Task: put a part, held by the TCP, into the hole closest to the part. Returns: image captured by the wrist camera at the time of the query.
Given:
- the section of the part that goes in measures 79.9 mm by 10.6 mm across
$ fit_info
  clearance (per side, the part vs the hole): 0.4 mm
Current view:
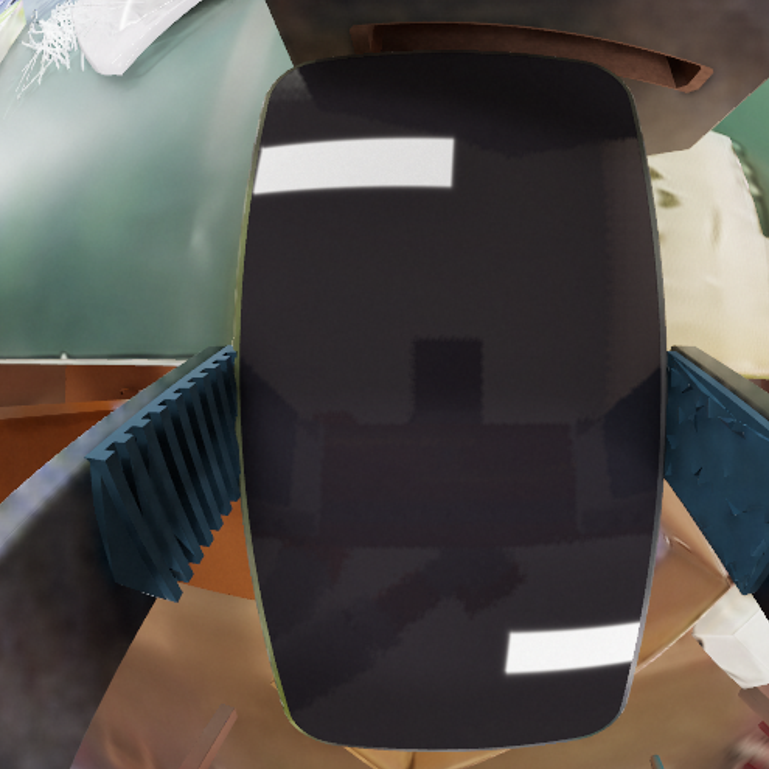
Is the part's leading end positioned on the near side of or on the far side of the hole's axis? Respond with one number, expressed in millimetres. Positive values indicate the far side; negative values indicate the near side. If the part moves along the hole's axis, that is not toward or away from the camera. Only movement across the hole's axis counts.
-3.4

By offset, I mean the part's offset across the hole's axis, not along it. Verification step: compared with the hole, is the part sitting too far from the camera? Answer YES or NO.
NO

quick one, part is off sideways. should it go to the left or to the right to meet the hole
to the right

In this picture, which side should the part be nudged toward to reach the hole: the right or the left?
It should be nudged toward the right.

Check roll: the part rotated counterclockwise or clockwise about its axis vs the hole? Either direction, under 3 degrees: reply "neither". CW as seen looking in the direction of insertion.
neither

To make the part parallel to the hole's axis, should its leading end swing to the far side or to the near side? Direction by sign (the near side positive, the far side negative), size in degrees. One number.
-1

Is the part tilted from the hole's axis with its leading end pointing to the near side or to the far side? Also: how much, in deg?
1 degree to the near side

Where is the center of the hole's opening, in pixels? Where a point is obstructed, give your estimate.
[544, 47]

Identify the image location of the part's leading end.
[450, 61]

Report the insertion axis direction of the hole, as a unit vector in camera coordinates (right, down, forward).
[-0.01, -1.00, 0.01]

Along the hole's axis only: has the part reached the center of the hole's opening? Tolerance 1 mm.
No

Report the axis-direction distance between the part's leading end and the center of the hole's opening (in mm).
6.7

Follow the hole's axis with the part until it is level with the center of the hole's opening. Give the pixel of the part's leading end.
[450, 42]

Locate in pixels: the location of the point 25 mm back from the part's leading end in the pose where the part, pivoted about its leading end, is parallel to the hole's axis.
[450, 149]
